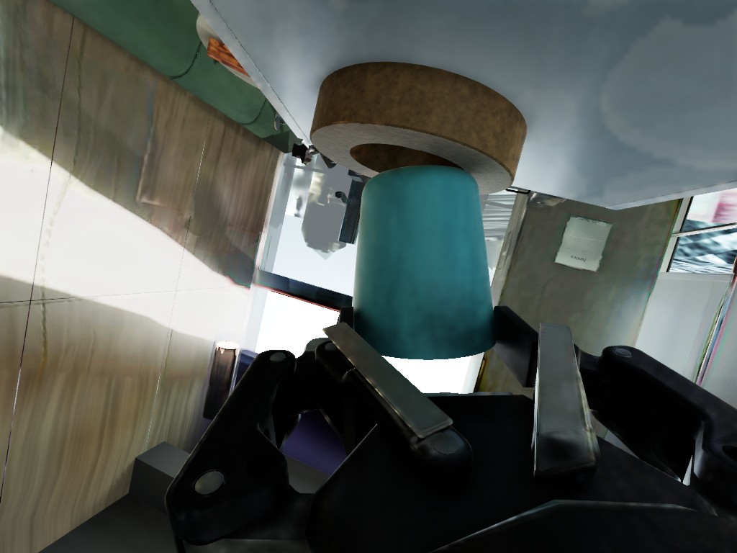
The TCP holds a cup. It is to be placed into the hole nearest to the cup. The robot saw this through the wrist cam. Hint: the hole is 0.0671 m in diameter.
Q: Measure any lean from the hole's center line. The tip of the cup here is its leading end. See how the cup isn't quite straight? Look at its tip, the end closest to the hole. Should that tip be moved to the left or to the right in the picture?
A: Right

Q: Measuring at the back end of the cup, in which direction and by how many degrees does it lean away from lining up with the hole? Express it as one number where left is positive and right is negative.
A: -15°

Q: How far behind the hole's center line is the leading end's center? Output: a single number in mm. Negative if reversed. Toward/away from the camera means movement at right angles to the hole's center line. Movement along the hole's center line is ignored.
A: -15.8

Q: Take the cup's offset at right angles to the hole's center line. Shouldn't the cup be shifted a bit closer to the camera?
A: No
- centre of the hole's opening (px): (408, 167)
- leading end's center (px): (418, 174)
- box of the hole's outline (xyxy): [349, 143, 468, 185]
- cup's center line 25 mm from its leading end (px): (419, 224)
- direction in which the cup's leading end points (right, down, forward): [-0.03, -1.00, -0.09]
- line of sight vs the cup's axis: 78 degrees
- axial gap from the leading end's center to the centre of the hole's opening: 6.6 mm
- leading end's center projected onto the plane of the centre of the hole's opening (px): (421, 162)
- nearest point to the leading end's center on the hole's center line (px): (405, 179)
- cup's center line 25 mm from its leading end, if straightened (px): (406, 222)
